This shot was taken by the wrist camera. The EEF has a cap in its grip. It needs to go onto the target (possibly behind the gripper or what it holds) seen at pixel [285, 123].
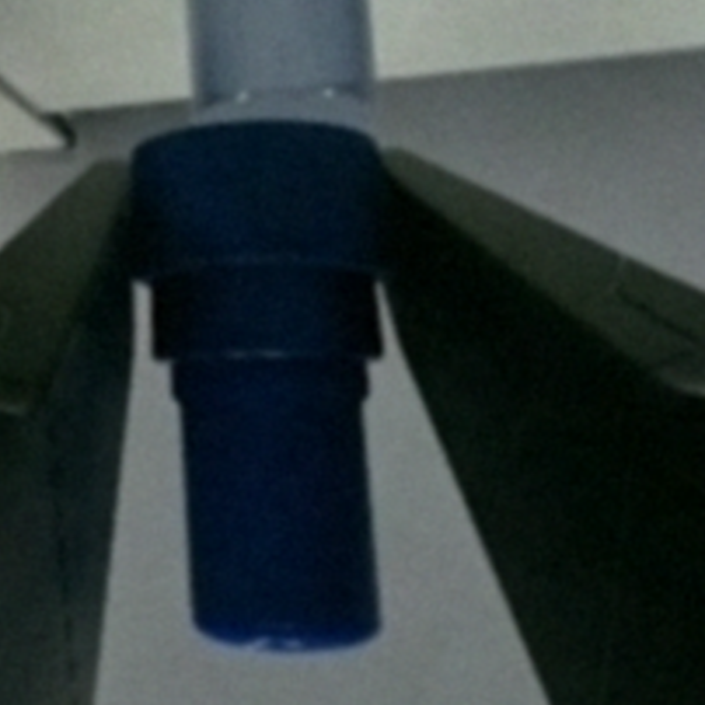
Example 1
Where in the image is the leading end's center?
x=251, y=152

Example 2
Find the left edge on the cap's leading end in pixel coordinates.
x=130, y=158

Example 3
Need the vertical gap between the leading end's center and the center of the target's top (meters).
0.0028

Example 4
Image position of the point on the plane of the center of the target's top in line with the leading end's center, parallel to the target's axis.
x=250, y=129

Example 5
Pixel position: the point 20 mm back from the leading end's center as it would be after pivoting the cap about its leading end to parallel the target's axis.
x=263, y=341

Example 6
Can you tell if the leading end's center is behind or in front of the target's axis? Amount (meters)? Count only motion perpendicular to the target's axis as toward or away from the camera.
0.0016 m behind

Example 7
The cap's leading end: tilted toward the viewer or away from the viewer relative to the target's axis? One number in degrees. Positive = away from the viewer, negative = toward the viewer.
-1.8

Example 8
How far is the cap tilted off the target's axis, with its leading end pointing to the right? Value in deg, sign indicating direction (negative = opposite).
-0.6

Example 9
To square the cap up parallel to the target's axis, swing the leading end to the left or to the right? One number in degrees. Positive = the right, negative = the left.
+0.6
